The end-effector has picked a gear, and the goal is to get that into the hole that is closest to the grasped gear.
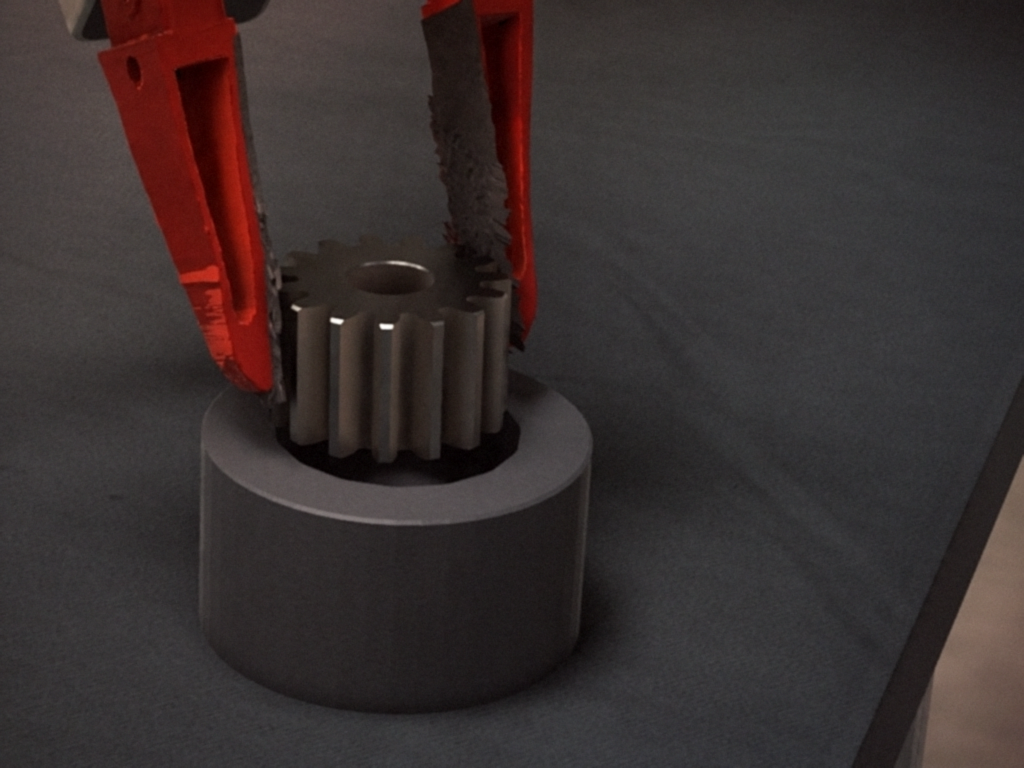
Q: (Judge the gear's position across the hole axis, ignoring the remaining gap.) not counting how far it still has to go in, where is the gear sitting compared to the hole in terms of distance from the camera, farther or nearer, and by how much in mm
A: farther, 2.7 mm
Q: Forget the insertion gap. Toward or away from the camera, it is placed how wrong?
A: Too far away from the camera
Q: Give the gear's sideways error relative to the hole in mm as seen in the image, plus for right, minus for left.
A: -2.1 mm
